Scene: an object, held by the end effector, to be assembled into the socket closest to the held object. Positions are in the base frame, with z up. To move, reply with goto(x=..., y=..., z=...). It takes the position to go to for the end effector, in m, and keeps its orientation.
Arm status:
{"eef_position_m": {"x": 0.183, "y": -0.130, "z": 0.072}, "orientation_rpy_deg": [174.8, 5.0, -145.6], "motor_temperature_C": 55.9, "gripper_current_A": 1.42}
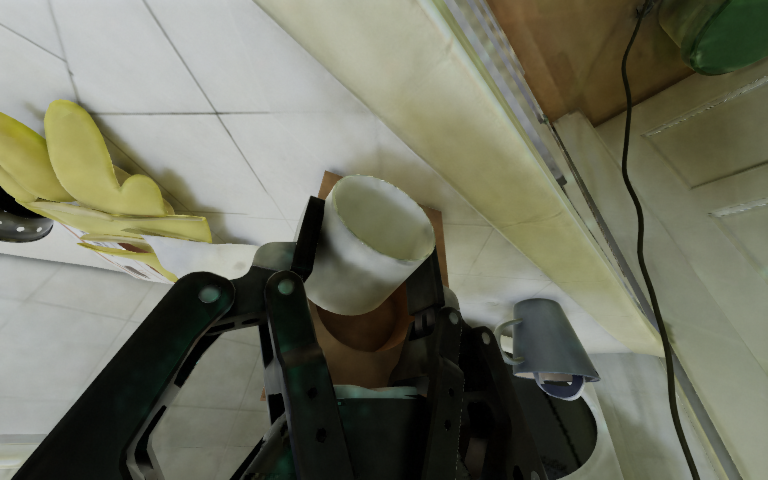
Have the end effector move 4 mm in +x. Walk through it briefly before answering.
Now at {"x": 0.183, "y": -0.130, "z": 0.072}
Move by {"x": 0.004, "y": 0.000, "z": 0.000}
x: 0.183 + 0.004 = 0.187
y: -0.130 + 0.000 = -0.130
z: 0.072 + 0.000 = 0.072
Answer: goto(x=0.187, y=-0.130, z=0.072)
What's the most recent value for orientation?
[174.8, 5.0, -145.6]
